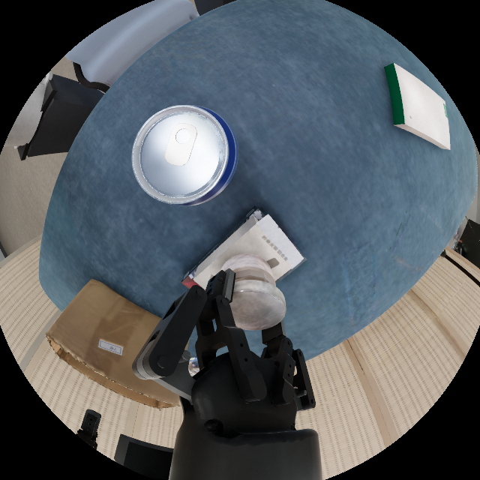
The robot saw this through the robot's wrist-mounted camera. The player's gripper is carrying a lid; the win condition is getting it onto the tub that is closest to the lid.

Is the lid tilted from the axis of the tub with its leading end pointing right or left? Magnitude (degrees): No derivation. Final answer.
8 deg right
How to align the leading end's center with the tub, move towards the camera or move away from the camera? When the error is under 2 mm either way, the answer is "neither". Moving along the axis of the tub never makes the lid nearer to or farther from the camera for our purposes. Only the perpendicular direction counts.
neither
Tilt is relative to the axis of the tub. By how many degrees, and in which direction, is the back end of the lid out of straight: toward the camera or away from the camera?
5°, away from the camera
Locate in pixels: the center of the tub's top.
[248, 297]
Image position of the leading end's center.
[252, 302]
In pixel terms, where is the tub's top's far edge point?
[250, 315]
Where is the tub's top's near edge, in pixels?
[245, 275]
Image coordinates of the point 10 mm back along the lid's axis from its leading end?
[251, 311]
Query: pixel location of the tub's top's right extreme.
[276, 294]
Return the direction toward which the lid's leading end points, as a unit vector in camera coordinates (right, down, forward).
[0.11, -0.50, 0.86]
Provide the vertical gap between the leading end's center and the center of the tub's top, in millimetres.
7.0
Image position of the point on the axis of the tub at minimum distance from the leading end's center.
[248, 303]
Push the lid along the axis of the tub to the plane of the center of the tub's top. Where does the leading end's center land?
[251, 297]
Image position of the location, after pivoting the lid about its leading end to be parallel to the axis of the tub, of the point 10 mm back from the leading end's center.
[253, 310]
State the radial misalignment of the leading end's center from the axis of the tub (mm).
3.2
